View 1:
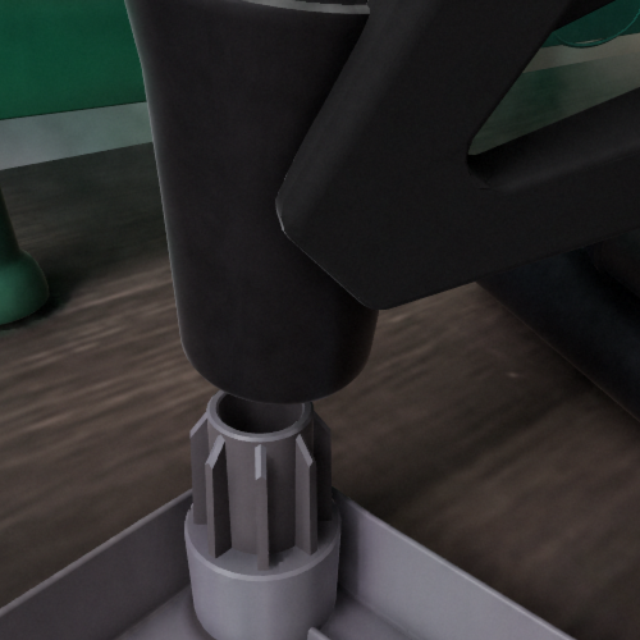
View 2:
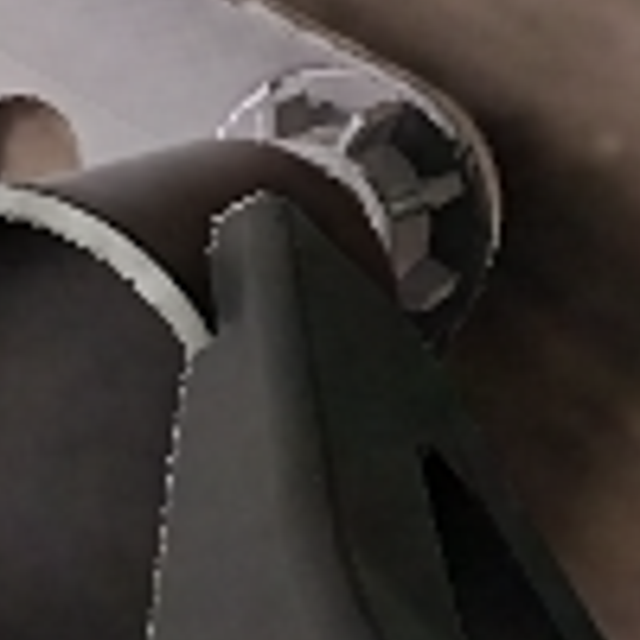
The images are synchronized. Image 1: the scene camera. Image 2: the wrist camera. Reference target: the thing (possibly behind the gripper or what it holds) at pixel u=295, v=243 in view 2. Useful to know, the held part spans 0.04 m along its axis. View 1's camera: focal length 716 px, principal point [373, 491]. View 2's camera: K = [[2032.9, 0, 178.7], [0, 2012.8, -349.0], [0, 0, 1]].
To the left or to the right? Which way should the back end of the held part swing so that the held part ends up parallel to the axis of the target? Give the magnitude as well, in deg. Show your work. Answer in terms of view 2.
Leading end at [239, 308]
30 mm back along its center line: [60, 427]
If it were straight, that would be at [119, 378]
The difference has a component of 60.2 px to the left
At about 18.75 px/mm, that's 60.2 / 18.75 = 3.2 mm
Its back end leans asin(3.2 / 30) = 6° that way, so its leading end points to the right
Answer: right, 6°
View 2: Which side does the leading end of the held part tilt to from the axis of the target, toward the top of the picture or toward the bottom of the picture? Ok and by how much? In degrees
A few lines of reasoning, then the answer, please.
Leading end at [239, 308]
30 mm back along its center line: [60, 427]
If it were straight, that would be at [119, 378]
The difference has a component of 52.4 px toward the bottom of the picture
At about 20.32 px/mm, that's 52.4 / 20.32 = 2.6 mm
Its back end leans asin(2.6 / 30) = 5° that way, so its leading end points toward the top of the picture
Answer: up, 5°
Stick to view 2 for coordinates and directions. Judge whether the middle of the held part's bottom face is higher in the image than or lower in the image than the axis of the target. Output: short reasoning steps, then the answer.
Leading end at [239, 308], target at [295, 243]
Gap along the axis ≈ 10.9 mm
Pushed straight on, it lands at [271, 289]
Its miss has a component of 46.6 px toward the bottom of the picture
Scale that way ≈ 14.62 px/mm
Offset = 46.6 / 14.62 = 3.2 mm
Answer: lower
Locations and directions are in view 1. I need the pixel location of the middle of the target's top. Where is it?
[260, 406]
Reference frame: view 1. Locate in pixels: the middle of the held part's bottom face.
[277, 346]
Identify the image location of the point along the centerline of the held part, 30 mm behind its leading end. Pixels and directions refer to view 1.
[287, 82]
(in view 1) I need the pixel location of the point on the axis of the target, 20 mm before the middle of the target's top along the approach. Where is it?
[253, 265]
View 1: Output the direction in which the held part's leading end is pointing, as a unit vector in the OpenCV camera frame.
[-0.13, 0.64, 0.76]
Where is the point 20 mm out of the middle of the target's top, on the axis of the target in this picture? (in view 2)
[237, 273]
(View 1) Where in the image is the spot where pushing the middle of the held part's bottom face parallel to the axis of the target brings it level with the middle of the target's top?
[279, 417]
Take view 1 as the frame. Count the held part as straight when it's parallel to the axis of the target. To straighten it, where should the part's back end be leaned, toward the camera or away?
It should be leaned away from the camera.
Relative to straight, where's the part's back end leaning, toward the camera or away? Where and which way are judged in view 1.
It's leaning toward the camera.
